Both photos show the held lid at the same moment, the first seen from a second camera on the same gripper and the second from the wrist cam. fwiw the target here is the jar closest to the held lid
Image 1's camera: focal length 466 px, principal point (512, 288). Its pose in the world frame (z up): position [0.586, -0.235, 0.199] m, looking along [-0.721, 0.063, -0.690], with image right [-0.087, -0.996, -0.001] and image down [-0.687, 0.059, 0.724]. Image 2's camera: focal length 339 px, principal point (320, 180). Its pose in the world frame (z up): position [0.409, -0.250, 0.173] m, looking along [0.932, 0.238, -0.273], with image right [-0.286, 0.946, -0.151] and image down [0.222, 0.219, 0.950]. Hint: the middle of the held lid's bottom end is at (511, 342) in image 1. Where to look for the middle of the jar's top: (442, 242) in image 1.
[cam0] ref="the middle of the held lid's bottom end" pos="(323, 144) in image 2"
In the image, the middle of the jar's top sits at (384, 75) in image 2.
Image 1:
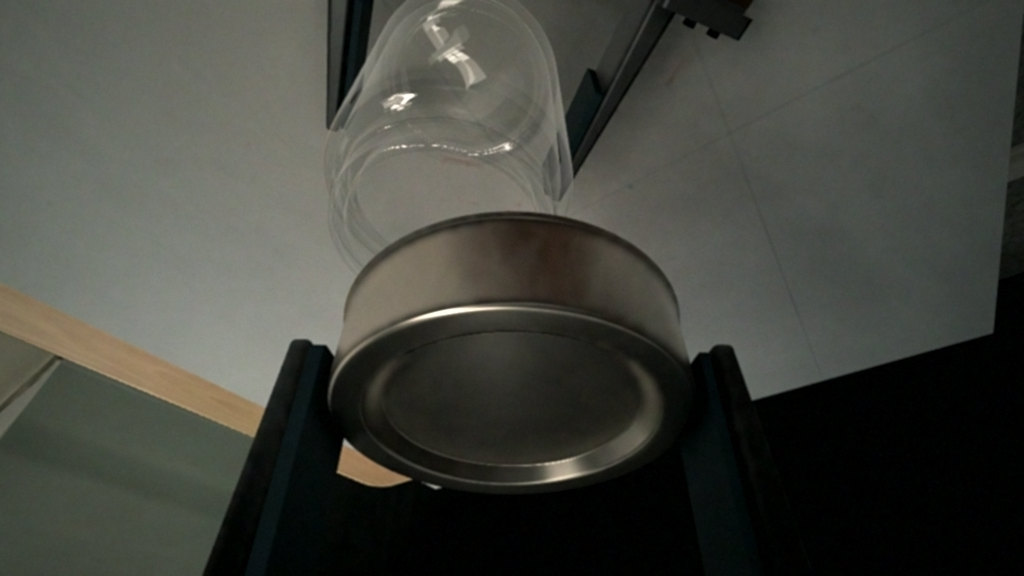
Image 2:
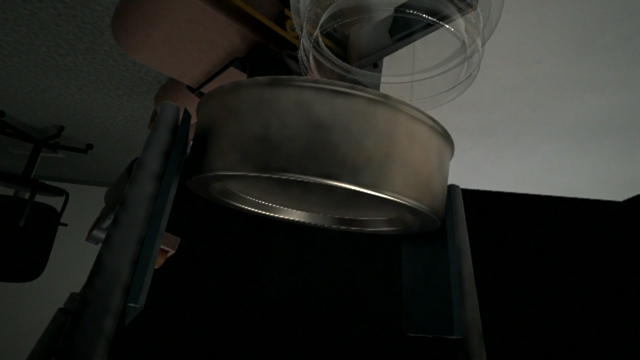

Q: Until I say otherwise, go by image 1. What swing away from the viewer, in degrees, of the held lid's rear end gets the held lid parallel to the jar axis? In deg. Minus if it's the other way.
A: 1
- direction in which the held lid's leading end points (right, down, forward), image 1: [0.00, -0.71, 0.70]
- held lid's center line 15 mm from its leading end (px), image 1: (511, 400)
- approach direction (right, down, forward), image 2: [0.15, -0.95, 0.27]
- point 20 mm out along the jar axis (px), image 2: (378, 127)
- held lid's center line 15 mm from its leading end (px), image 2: (315, 192)
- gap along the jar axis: 32 mm
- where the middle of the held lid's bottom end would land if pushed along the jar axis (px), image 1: (511, 247)
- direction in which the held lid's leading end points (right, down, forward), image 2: [0.16, -0.95, 0.25]
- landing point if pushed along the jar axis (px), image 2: (338, 52)
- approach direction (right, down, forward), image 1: [0.00, -0.72, 0.69]
